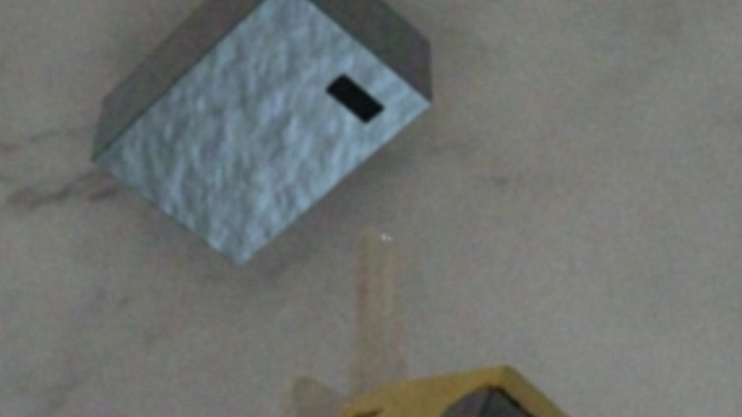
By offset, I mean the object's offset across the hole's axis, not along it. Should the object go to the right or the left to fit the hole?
It should go to the left.
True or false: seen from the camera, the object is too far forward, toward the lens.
True
